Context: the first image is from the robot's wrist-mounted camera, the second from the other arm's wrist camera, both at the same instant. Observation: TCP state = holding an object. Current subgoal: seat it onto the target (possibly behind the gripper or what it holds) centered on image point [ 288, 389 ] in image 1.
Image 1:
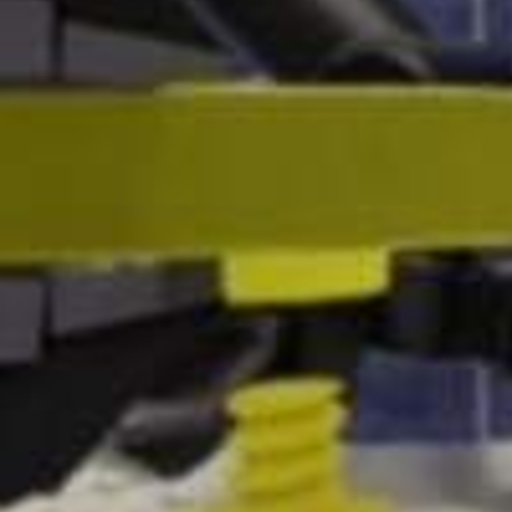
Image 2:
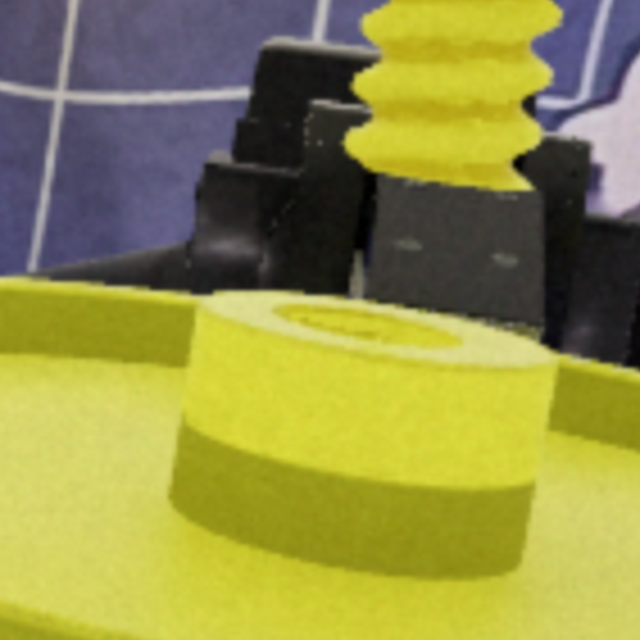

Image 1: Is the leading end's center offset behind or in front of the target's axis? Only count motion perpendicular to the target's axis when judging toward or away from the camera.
Behind

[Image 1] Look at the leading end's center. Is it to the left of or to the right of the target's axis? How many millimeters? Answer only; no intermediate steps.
Left, 2 mm
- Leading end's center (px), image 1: (281, 292)
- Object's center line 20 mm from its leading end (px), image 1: (283, 193)
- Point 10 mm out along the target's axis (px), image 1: (290, 336)
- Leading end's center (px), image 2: (375, 326)
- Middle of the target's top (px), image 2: (443, 177)
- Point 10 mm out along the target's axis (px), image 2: (430, 260)
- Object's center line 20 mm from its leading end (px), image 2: (347, 491)
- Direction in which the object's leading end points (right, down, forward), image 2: [0.13, -0.98, -0.16]
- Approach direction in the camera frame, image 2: [0.12, -0.98, -0.15]
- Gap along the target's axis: 18 mm
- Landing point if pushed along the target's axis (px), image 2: (398, 174)
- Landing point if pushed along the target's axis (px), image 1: (278, 383)
